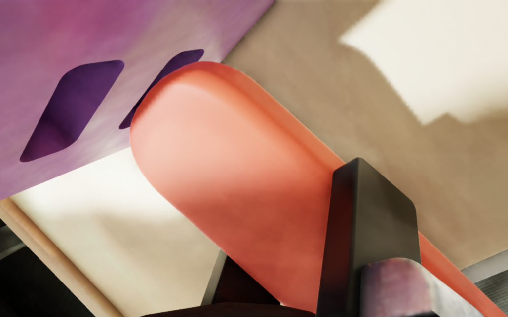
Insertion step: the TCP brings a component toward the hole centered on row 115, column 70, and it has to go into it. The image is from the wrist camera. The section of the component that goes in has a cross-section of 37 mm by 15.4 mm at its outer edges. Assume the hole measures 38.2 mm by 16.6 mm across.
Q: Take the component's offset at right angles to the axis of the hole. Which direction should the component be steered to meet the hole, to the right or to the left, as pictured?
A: It should be steered to the left.

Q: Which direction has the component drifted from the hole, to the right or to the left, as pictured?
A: It has drifted to the right.

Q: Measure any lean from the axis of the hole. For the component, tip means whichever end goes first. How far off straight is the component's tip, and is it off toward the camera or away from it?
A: 5°, toward the camera

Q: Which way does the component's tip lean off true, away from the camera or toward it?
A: Toward

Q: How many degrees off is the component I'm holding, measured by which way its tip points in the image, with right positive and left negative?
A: -11°

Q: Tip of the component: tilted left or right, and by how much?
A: Left by 11°
